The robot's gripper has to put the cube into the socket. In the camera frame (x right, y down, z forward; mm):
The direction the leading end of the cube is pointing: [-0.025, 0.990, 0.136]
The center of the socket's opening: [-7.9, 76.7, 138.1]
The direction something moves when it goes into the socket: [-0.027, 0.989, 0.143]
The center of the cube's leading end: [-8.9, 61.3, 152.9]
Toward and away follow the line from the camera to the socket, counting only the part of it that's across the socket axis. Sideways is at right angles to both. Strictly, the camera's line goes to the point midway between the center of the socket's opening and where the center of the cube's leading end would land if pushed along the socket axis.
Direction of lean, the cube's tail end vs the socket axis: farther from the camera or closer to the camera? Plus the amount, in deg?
0 degrees

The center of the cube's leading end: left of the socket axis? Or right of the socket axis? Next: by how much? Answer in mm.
Left, 0.6 mm

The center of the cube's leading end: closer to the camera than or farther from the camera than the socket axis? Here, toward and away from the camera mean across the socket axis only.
Farther
